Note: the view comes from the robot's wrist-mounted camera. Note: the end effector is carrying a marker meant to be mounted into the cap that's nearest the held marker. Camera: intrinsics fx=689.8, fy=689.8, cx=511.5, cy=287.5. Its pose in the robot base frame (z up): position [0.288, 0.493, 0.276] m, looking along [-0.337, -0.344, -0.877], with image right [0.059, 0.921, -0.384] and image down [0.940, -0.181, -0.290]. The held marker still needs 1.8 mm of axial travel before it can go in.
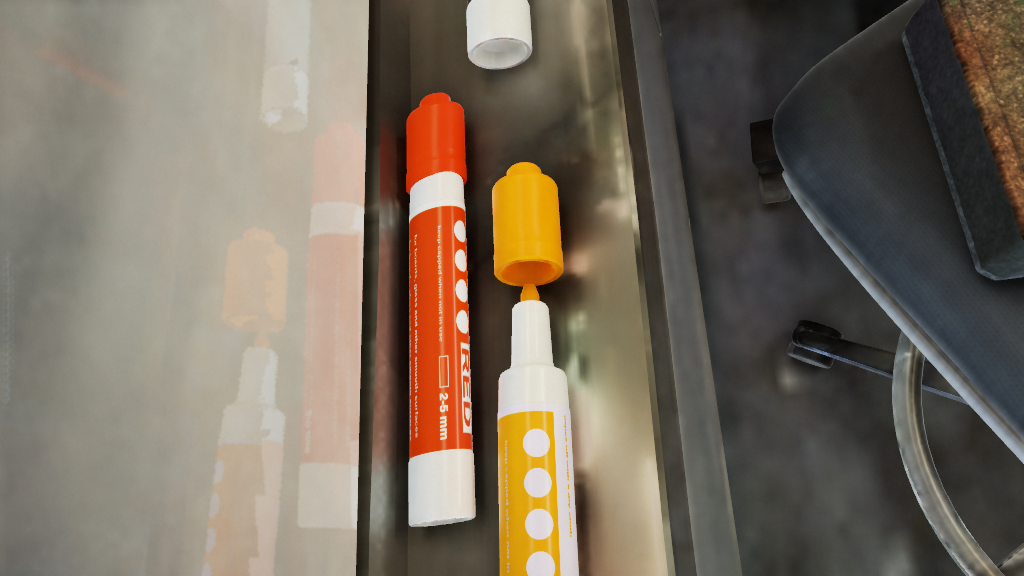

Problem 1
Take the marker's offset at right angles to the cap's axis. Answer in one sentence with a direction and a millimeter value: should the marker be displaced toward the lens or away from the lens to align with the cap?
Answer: It should be displaced 3.4 mm toward the lens.

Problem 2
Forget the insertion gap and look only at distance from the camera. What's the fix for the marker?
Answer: Move it toward the camera.

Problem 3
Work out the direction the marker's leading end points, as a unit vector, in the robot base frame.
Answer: [-0.99, -0.01, -0.12]
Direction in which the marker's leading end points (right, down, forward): [-0.02, -0.90, 0.44]
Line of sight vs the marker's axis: 64°

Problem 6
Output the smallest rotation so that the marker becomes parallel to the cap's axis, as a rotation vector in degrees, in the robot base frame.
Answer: [0, 3, -1]

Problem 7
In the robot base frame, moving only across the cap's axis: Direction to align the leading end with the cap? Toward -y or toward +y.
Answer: +y
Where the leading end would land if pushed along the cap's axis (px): (529, 278)
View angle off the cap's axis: 66°
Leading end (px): (529, 284)

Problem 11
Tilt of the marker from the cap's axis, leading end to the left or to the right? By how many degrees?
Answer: Right, 1°

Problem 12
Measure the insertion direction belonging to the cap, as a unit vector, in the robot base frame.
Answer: [-1.00, 0.00, -0.06]

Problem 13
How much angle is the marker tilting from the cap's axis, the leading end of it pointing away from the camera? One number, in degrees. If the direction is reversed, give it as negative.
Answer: 3
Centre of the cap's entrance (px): (529, 273)
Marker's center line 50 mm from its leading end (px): (536, 479)
